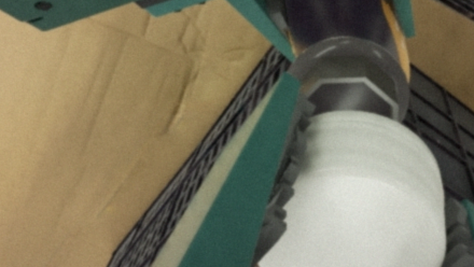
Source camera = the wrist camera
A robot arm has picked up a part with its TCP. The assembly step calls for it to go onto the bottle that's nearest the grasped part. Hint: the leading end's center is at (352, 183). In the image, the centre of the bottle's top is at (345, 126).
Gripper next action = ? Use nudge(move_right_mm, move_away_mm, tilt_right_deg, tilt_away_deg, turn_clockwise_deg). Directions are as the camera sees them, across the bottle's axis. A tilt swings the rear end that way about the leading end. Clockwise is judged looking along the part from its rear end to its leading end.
nudge(-2.0, 7.2, 4, -3, 0)
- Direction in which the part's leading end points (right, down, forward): [0.11, -0.49, 0.87]
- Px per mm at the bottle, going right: 3.6
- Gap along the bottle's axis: 37 mm
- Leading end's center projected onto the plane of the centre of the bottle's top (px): (353, 103)
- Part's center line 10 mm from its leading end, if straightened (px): (352, 214)
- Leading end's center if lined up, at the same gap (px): (342, 210)
